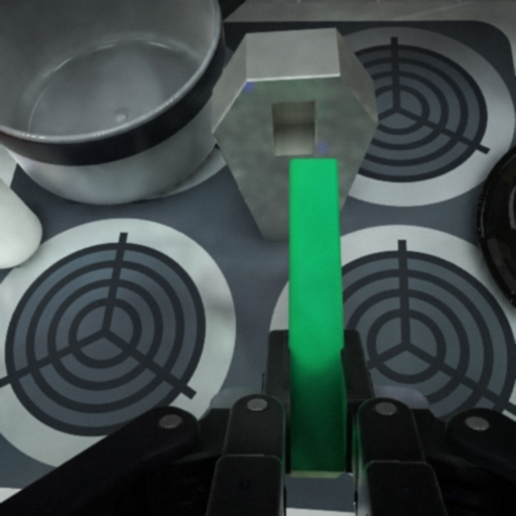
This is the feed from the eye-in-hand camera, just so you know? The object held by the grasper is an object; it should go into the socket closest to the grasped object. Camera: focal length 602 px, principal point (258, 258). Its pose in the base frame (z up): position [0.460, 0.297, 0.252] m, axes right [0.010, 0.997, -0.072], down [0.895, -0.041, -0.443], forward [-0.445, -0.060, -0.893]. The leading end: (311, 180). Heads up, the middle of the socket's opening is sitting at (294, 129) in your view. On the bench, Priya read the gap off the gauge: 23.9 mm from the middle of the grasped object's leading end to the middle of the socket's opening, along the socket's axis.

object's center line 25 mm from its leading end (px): (312, 251)
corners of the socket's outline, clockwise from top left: (269, 101), (318, 99), (316, 153), (273, 156)
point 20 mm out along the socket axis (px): (296, 177)
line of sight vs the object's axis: 60 degrees
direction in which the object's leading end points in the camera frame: [0.02, -0.92, 0.39]
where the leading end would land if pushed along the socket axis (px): (308, 122)

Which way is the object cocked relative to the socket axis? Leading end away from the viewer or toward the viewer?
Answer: toward

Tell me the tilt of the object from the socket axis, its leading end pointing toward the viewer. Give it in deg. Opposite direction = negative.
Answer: 3

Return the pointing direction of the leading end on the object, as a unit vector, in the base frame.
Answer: [-1.00, 0.04, 0.06]

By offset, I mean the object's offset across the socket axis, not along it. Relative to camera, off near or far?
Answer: Near

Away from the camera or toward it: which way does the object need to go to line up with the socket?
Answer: away

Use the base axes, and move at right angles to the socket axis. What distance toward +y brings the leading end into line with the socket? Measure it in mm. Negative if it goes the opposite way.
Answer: -4.8

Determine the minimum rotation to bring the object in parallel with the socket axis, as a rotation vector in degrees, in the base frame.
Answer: [0, -3, 2]

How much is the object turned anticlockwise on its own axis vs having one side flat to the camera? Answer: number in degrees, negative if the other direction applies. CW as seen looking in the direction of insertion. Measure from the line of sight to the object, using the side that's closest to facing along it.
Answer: -3

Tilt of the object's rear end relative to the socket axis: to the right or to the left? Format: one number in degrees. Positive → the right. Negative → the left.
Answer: -2
